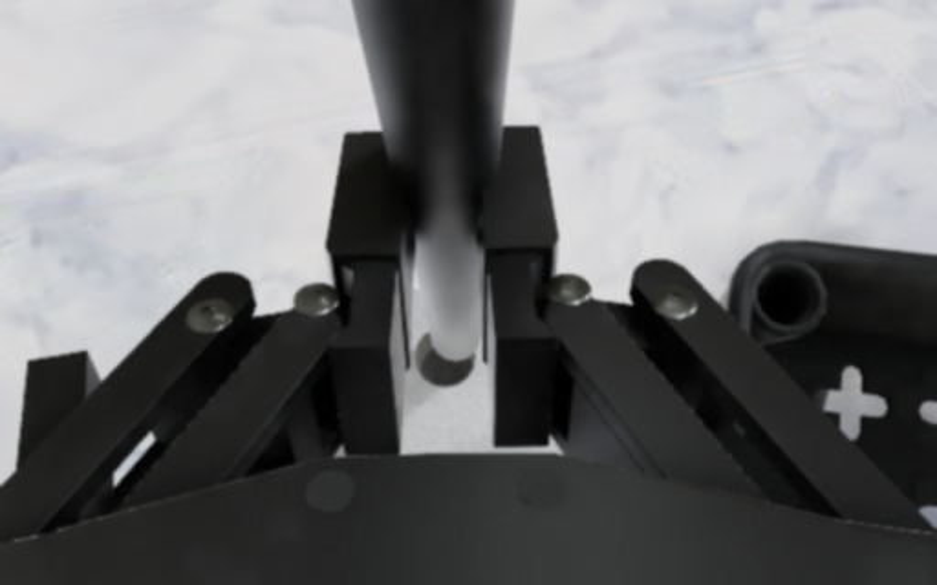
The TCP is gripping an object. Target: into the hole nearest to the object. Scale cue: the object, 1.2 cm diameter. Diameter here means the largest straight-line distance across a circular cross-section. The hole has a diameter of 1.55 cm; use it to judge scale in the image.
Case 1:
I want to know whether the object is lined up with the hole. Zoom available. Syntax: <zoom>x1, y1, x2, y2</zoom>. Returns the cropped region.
<zoom>370, 220, 560, 410</zoom>
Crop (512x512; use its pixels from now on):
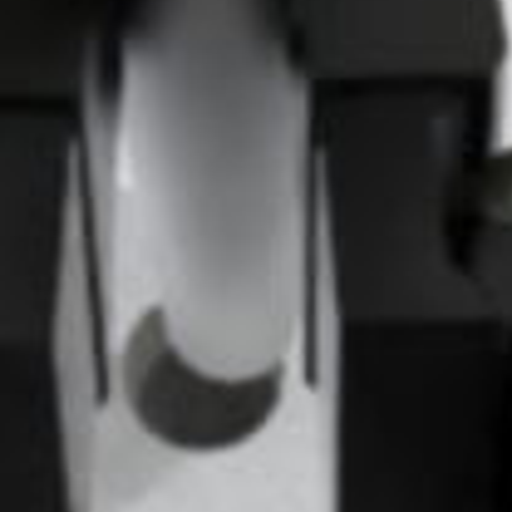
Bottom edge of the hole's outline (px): [202, 452]
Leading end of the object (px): [232, 316]
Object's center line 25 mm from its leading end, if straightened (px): [230, 272]
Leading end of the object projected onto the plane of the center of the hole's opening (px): [232, 337]
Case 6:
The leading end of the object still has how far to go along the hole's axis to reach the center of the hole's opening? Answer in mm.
Unclear when looking along the axis: roughly 4 to 30 mm. A look from the side would settle it.
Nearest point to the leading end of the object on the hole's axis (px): [200, 350]
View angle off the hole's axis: 7.1 deg
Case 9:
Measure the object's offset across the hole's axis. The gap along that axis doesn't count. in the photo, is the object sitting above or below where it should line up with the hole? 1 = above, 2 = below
1
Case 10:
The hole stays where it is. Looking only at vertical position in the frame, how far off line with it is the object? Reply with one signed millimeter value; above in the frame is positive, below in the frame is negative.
+3.1 mm
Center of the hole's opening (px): [203, 369]
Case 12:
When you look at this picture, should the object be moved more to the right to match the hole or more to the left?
left
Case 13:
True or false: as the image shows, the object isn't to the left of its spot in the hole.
True
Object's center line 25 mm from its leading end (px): [229, 269]
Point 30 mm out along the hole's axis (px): [197, 325]
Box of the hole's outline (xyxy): [122, 289, 283, 450]
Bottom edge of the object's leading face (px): [231, 383]
